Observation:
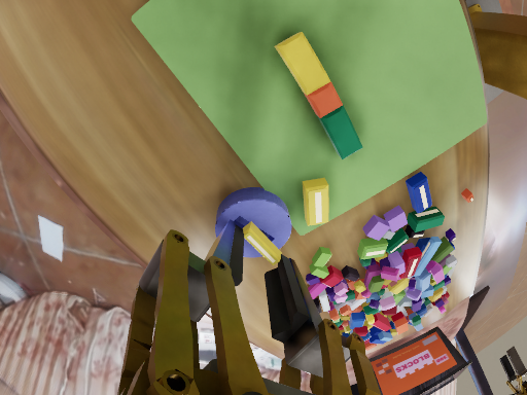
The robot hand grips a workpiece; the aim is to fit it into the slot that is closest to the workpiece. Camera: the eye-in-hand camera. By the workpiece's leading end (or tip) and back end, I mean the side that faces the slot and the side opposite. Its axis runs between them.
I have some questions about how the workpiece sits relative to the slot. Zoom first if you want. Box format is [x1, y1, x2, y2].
[210, 180, 320, 290]
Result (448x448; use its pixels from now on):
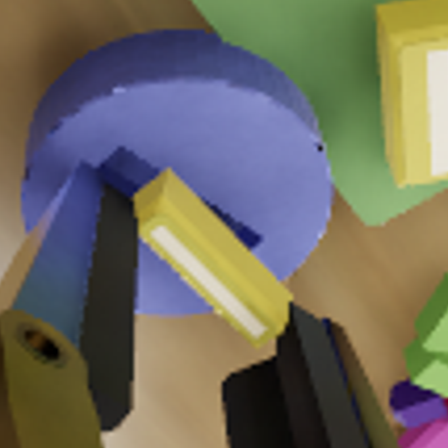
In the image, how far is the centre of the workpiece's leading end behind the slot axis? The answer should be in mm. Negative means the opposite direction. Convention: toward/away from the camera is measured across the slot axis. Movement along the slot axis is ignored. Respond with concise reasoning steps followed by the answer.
Leading end at (215, 246), slot at (178, 209)
Gap along the axis ≈ 5.6 mm
Pushed straight in, it lands at (212, 224)
Its miss has a component of 18.5 px away from the viewer
Scale that way ≈ 4.36 px/mm
Offset = 18.5 / 4.36 = 4.2 mm
=> 4.2
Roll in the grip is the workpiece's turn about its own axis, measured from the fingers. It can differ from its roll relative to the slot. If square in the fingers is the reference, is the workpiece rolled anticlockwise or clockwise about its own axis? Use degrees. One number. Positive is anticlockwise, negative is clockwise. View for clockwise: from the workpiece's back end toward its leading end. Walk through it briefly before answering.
Across its leading end, its midline runs from (151, 181) to (275, 307)
Square in the fingers, that would run from (137, 195) to (290, 294)
So it's rolled about 13° clockwise
=> -13
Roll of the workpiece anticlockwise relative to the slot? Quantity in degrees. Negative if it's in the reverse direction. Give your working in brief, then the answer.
Across its leading end, its midline runs from (151, 181) to (275, 307)
Matched to the slot, that would run from (144, 187) to (282, 301)
So it's rolled about 6° clockwise
=> -6
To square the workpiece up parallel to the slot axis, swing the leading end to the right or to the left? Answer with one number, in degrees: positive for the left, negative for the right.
8
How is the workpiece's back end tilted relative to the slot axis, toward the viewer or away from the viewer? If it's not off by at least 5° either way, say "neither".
Toward
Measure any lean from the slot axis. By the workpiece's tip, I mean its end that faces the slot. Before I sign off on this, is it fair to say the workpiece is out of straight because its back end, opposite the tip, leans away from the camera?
No
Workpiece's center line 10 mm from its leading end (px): (211, 277)
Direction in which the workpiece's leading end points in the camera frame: [0.06, -0.35, 0.93]
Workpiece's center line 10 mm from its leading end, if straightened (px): (220, 287)
